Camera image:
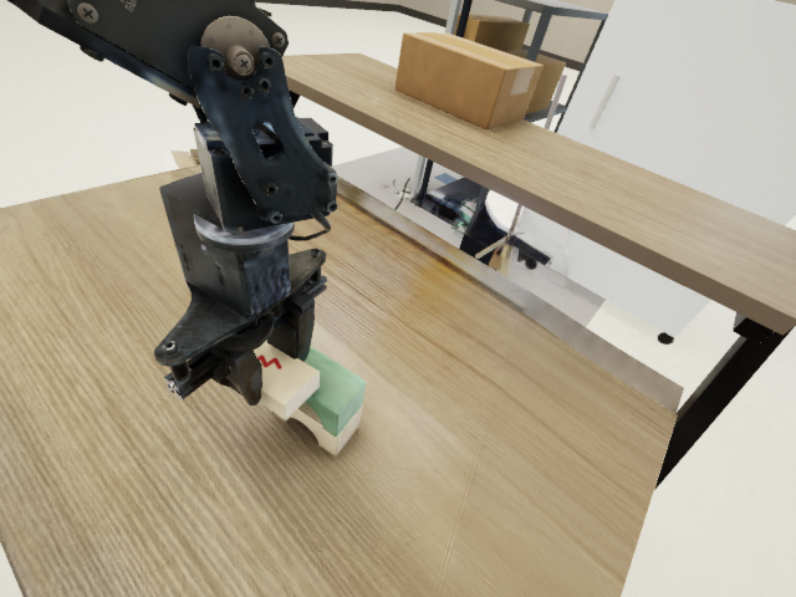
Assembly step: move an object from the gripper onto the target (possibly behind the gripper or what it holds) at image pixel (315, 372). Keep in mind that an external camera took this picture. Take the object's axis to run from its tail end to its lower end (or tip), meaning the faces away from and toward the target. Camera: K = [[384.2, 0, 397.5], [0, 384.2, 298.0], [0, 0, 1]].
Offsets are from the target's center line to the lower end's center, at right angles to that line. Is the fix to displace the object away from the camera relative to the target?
Yes

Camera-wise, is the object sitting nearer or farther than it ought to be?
nearer

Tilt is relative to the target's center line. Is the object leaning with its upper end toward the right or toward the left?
Its upper end is leaning toward the left.

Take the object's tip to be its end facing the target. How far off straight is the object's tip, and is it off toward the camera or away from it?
3°, toward the camera

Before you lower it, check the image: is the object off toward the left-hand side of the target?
Yes

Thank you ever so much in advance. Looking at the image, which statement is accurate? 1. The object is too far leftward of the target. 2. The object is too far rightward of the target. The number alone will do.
1
